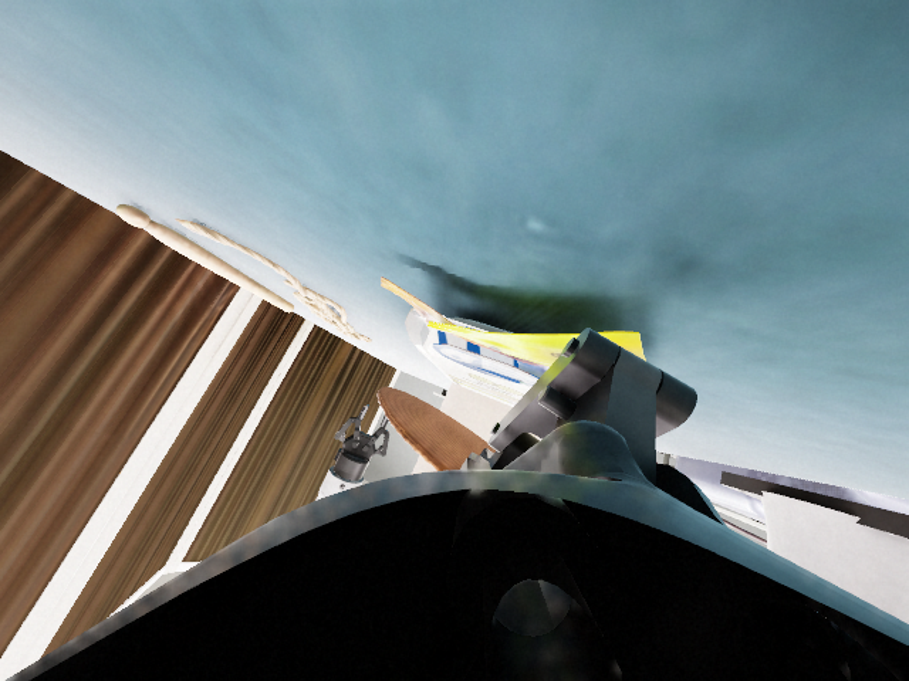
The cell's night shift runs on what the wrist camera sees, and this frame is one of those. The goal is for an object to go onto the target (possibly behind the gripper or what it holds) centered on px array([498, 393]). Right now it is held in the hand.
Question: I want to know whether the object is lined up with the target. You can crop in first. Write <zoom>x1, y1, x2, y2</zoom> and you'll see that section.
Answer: <zoom>260, 170, 730, 640</zoom>
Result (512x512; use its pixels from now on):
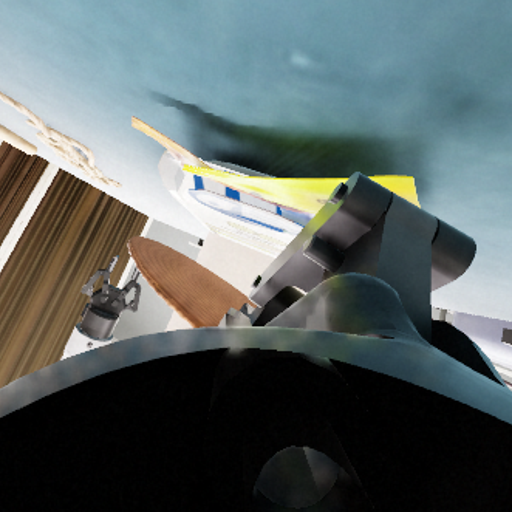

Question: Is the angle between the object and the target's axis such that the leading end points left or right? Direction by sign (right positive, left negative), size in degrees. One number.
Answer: +12

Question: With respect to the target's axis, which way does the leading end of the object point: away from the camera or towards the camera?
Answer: Towards

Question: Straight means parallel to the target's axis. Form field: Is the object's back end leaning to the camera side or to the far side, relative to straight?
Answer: The back end leans 3° to the far side.

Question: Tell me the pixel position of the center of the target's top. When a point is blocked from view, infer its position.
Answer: (259, 242)

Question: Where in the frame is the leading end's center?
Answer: (234, 305)

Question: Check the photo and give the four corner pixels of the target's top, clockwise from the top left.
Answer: (157, 183), (393, 272), (310, 272), (208, 231)

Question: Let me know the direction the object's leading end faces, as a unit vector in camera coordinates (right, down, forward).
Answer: [0.56, -0.82, 0.12]

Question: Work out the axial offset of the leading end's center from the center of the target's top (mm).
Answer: 44 mm

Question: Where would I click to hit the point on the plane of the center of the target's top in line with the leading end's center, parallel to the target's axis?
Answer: (257, 241)
